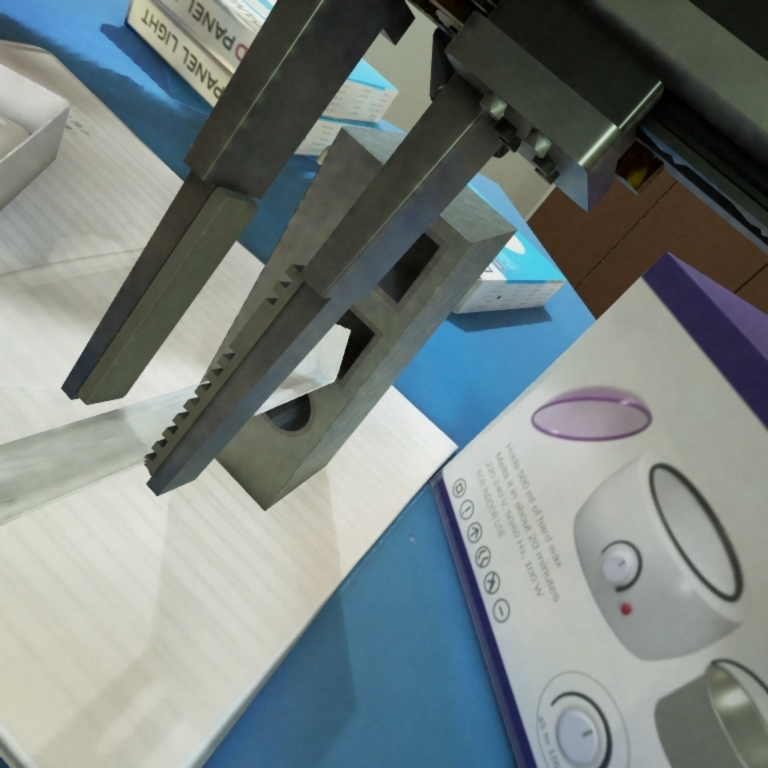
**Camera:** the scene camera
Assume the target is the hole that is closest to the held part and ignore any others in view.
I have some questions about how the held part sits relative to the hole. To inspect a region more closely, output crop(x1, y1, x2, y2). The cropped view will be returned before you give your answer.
crop(270, 200, 480, 410)
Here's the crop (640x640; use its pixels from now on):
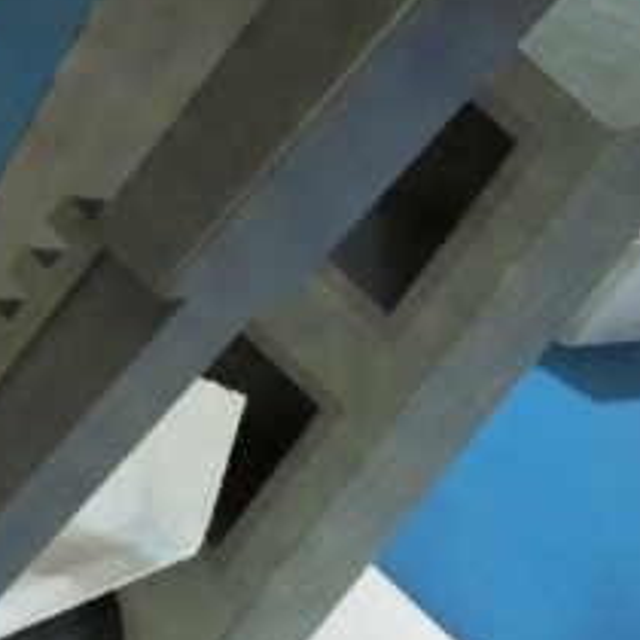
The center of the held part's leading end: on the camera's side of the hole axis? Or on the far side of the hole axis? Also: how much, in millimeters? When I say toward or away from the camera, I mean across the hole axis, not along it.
Far side, 2 mm
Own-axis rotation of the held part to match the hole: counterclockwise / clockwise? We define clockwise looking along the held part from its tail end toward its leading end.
Clockwise
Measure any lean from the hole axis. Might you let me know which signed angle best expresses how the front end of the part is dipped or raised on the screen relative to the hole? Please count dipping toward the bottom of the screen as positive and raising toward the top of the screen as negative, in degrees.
+3°
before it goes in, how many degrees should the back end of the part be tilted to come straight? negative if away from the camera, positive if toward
-7°
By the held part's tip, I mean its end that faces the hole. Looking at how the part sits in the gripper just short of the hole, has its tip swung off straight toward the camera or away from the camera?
Its tip has swung 7° away from the camera.
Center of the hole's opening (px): (190, 407)
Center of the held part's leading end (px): (146, 441)
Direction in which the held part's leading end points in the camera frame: [0.39, -0.21, 0.90]
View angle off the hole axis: 36°
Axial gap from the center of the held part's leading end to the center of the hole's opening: 7 mm
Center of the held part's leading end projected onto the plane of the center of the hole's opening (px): (180, 426)
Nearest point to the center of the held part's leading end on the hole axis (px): (157, 421)
